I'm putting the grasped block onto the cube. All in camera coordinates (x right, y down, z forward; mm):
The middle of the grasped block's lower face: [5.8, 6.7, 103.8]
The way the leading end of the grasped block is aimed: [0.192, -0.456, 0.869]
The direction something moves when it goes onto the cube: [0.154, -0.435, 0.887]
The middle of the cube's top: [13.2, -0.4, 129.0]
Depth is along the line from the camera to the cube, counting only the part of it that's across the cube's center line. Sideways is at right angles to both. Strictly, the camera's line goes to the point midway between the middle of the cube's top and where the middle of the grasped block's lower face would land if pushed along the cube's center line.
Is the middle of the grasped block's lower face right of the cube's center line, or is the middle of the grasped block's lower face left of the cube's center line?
left

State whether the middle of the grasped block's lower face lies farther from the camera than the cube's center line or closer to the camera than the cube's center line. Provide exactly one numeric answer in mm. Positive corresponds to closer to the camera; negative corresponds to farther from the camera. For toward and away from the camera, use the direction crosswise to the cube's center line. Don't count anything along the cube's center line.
+4

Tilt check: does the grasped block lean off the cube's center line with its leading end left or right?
right

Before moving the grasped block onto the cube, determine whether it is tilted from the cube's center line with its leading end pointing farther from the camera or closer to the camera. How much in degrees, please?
closer, 2°
